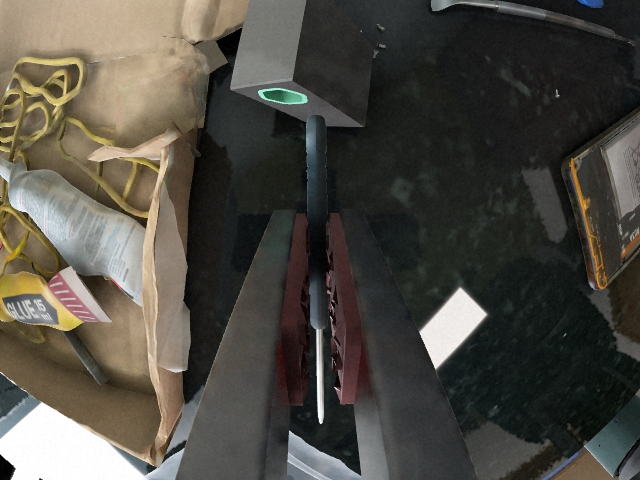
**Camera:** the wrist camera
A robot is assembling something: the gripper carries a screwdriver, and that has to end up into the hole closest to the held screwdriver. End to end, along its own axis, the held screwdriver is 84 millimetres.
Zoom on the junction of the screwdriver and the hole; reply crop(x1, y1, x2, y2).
crop(190, 60, 420, 290)
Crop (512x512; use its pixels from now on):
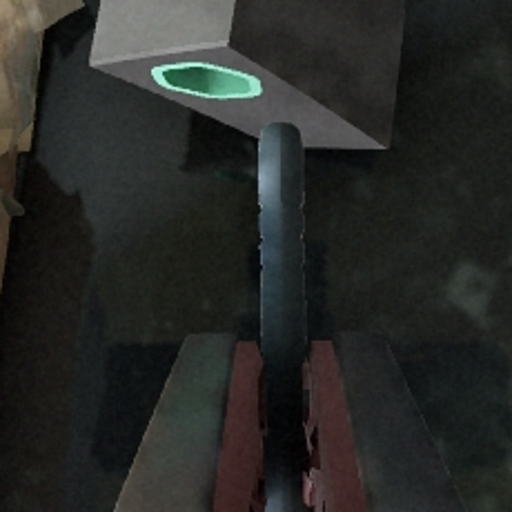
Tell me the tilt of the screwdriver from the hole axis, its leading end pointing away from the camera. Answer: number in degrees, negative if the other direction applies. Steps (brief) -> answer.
If it were straight, the screwdriver would be seen about 76° from end-on
It's seen about 74° from end-on
Its rear end leans 76 - 74 = 2° toward the camera, so its leading end points away from the camera
Answer: 2
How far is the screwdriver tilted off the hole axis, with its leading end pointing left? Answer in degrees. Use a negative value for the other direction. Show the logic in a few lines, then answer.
Leading end at (280,125)
30 mm back along its center line: (284,403)
If it were straight, that would be at (245,399)
The difference has a component of 37.6 px right
At about 9.26 px/mm, that's 37.6 / 9.26 = 4.1 mm
Its rear end leans asin(4.1 / 30) = 8° that way, so its leading end points left
Answer: 8
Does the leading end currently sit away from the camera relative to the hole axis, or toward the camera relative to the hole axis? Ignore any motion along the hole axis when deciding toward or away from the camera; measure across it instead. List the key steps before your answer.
Leading end at (280,125), hole at (207,81)
Gap along the axis ≈ 5.2 mm
Pushed straight in, it lands at (286,80)
Its miss has a component of 11.2 px toward the camera
Scale that way ≈ 2.58 px/mm
Offset = 11.2 / 2.58 = 4.3 mm
Answer: toward
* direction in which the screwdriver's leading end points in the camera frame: [-0.01, -0.99, -0.12]
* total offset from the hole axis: 9.8 mm
